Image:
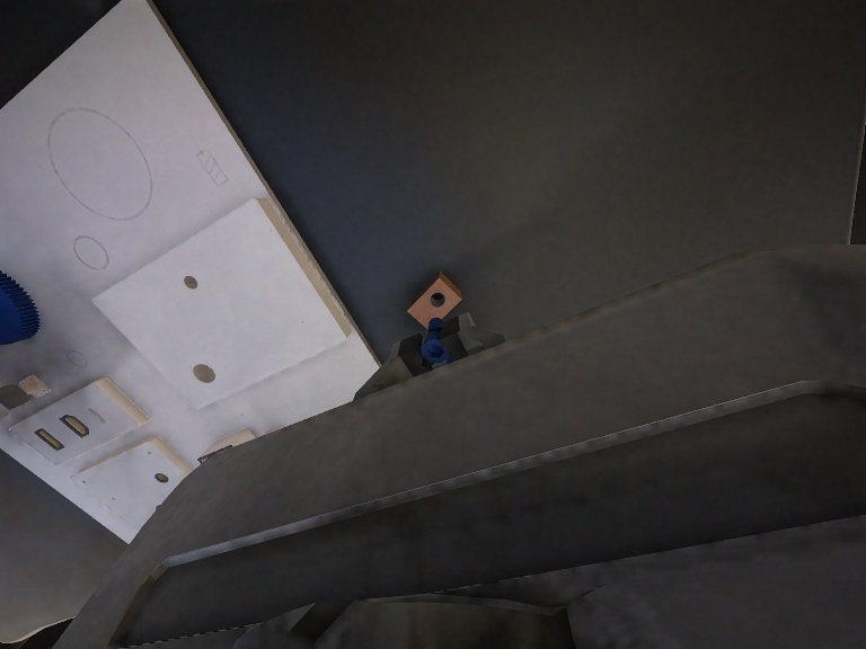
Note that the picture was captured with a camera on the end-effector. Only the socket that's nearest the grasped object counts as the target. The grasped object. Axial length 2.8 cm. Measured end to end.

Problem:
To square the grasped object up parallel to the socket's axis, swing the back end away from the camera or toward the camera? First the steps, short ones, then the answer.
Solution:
If it were straight, the grasped object would be seen about 21° from end-on
It's seen about 27° from end-on
Its back end leans 27 - 21 = 6° away from the camera, so its leading end points toward the camera
Answer: toward

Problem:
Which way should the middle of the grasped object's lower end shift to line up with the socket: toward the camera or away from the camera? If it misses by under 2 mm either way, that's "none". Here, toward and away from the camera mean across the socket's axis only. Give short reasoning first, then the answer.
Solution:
Leading end at x=436, y=323, socket at x=437, y=299
Gap along the axis ≈ 35.6 mm
Pushed straight in, it lands at x=437, y=304
Its miss has a component of 4.8 px away from the camera
Scale that way ≈ 1.44 px/mm
Offset = 4.8 / 1.44 = 3.3 mm
Answer: toward
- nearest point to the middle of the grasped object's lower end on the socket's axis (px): x=436, y=318
